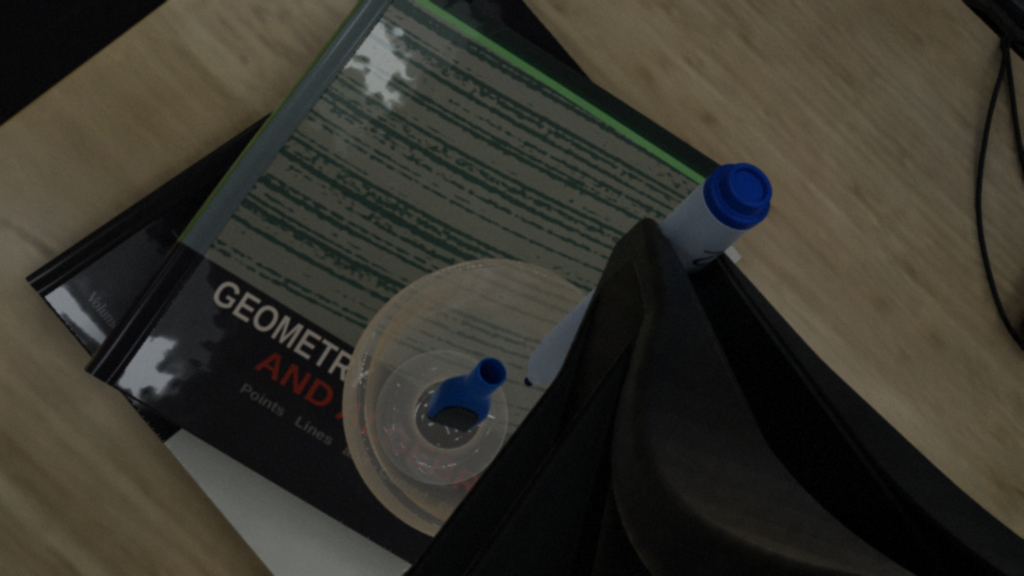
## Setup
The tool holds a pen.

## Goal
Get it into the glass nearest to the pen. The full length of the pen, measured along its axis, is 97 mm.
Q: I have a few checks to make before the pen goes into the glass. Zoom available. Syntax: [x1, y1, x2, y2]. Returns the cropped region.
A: [140, 16, 700, 576]
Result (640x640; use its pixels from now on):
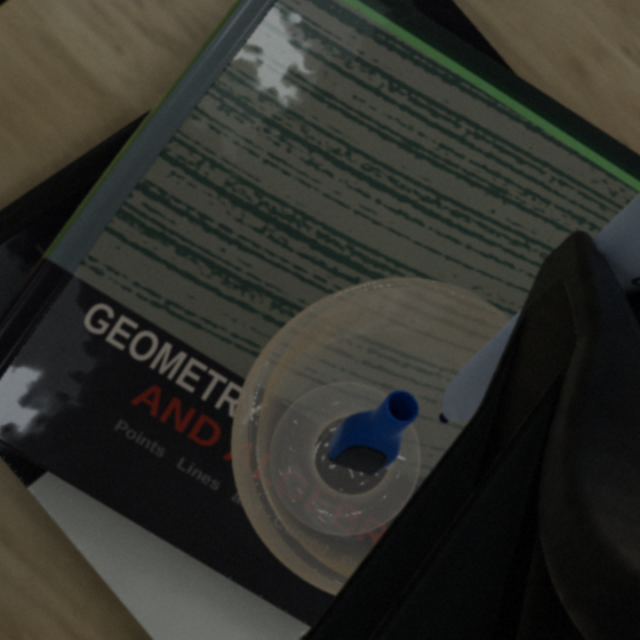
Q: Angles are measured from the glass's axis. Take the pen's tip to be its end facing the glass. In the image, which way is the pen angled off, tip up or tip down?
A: Tip down
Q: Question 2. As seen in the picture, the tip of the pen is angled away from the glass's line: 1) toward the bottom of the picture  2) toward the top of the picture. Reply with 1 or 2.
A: 1
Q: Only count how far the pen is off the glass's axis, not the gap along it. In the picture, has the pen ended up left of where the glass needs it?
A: No
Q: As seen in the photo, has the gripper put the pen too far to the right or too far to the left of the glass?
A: It has put it too far to the right.
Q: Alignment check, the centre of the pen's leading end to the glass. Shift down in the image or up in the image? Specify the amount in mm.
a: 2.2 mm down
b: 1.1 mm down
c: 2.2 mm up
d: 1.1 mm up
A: b
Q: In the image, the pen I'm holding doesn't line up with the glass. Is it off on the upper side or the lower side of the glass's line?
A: upper
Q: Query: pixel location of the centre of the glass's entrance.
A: (411, 433)
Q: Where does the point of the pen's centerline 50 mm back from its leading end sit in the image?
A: (541, 331)
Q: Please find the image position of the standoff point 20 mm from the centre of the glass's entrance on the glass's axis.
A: (428, 427)
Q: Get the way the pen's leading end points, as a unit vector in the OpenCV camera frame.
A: [-0.31, 0.39, 0.86]
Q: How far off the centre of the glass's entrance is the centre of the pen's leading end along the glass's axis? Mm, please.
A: Unclear from nearly end-on: about 18 to 42 mm. A look from the side would settle it.
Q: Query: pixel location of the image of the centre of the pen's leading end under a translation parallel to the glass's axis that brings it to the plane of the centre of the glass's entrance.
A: (415, 429)
